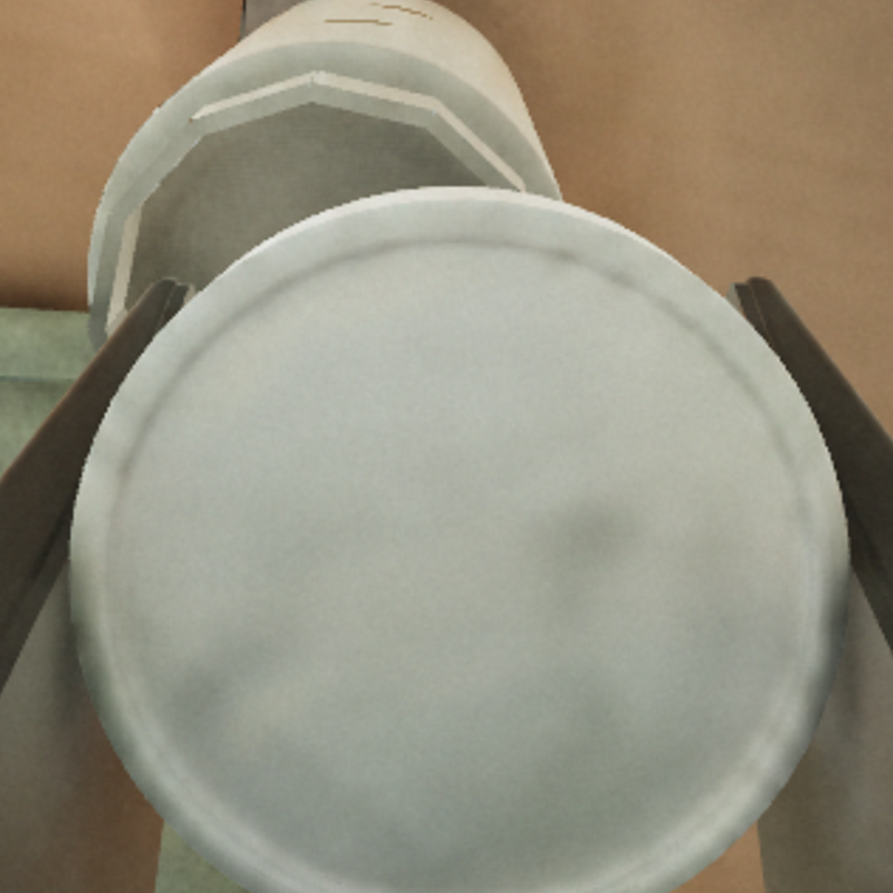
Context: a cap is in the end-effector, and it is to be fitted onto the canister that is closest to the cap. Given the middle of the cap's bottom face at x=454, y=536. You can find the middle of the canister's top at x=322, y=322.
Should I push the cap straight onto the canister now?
Not yet. Tilt the cap's back end 6 degrees away from the camera, pivoting on its leading end. Shift the cap 10.4 mm left and 4.4 mm toward the camera. Then guide it straight on.
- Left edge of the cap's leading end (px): x=109, y=493
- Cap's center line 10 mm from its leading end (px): x=454, y=583
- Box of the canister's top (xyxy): [90, 87, 555, 539]
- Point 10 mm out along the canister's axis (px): x=312, y=356
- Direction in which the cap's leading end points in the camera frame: [0.05, -0.19, 0.98]
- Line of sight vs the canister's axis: 14 degrees
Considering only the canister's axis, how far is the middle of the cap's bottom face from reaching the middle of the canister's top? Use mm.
Hard to tell from nearly end-on: probably 25 to 39 mm. A side view would help.
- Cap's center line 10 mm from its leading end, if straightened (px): x=455, y=602
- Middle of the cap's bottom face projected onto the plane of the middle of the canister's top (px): x=451, y=394
